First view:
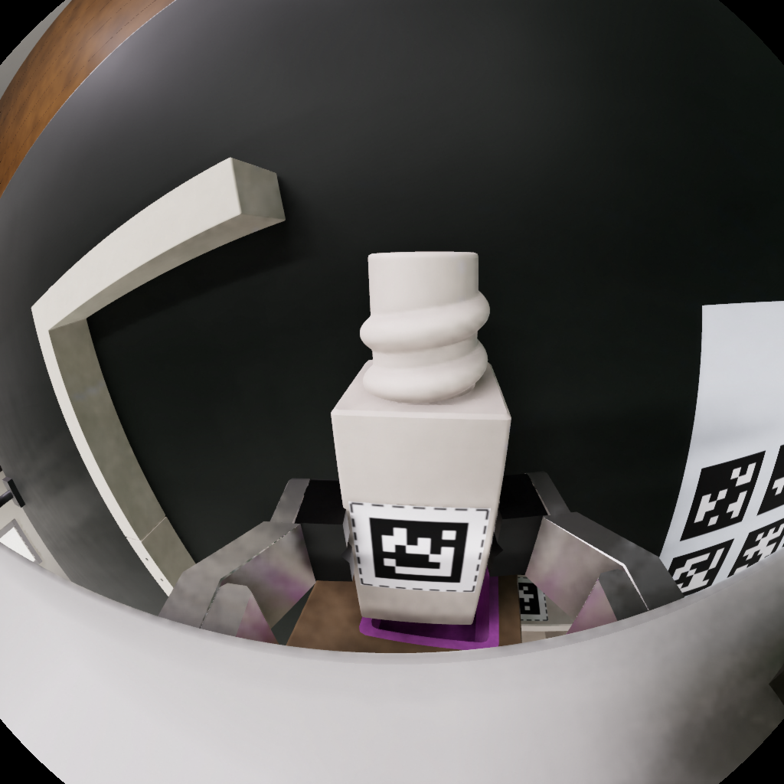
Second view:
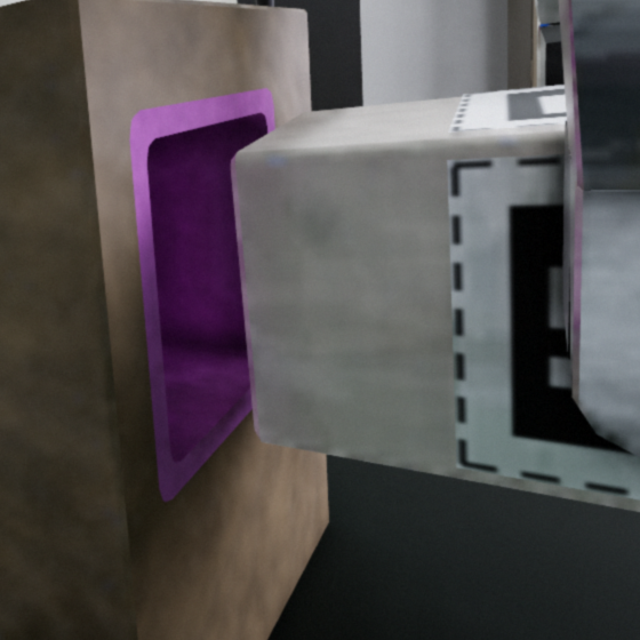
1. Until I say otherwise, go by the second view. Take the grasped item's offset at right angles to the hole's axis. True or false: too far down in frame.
False
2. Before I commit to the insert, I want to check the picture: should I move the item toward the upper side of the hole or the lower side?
Move it toward the lower side in the picture.
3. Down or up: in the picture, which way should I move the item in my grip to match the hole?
down
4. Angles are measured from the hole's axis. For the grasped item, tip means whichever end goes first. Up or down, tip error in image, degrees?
Down 2°
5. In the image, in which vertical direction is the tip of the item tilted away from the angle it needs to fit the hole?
Down
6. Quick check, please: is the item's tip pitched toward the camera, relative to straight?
Yes
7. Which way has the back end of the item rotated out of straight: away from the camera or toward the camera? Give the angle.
Away from the camera, 4°
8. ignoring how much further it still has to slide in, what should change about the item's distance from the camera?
make it closer
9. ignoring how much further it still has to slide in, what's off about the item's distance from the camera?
it's too far
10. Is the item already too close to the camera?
No
